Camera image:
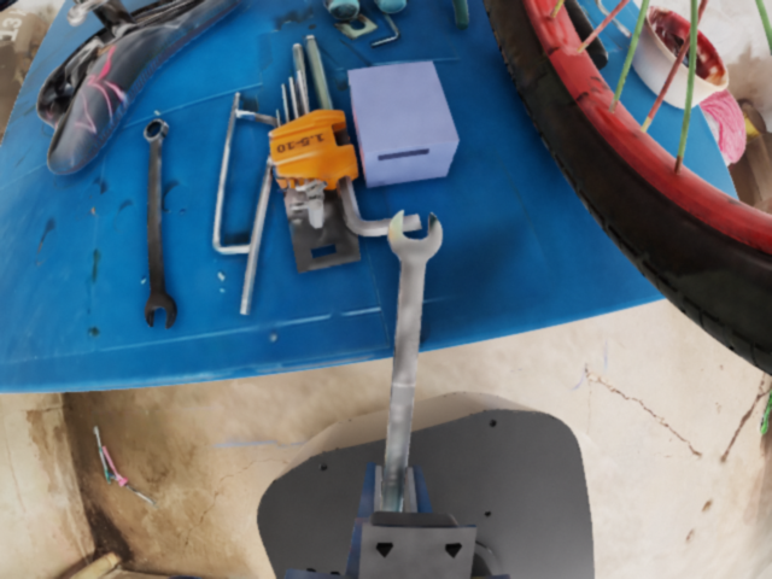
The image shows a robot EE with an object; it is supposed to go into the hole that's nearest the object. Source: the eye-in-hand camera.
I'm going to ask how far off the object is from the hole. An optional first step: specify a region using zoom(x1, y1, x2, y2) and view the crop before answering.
zoom(270, 80, 620, 430)
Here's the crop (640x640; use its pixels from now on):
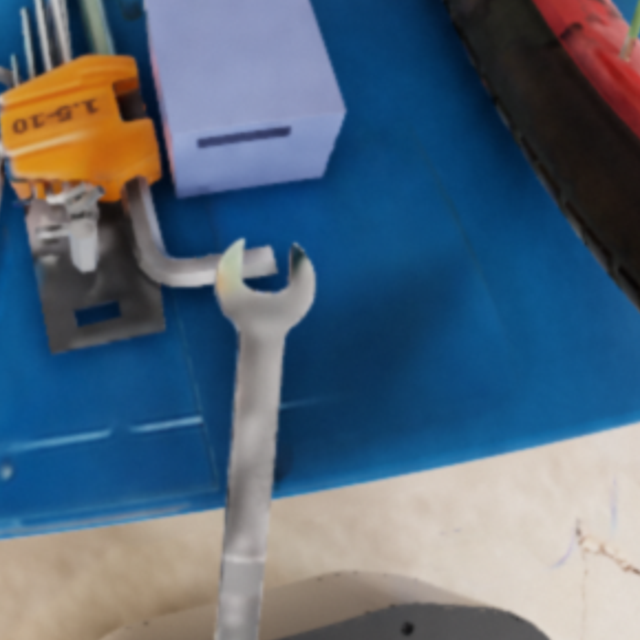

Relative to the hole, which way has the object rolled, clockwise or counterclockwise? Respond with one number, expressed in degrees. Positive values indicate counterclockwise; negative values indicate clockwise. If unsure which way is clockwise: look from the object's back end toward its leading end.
-1

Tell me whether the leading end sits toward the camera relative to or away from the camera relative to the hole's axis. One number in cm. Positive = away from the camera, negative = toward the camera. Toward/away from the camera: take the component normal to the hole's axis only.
-0.24

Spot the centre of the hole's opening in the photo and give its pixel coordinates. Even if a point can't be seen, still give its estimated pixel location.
x=244, y=137

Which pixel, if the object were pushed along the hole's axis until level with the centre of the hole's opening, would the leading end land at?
x=242, y=133

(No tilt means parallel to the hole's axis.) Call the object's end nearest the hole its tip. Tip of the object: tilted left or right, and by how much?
Right by 16°

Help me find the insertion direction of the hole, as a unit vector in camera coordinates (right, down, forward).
[-0.18, -0.97, 0.16]

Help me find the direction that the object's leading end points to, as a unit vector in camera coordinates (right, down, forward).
[0.08, -0.99, 0.08]

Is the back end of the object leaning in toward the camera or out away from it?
away

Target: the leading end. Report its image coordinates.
x=267, y=242
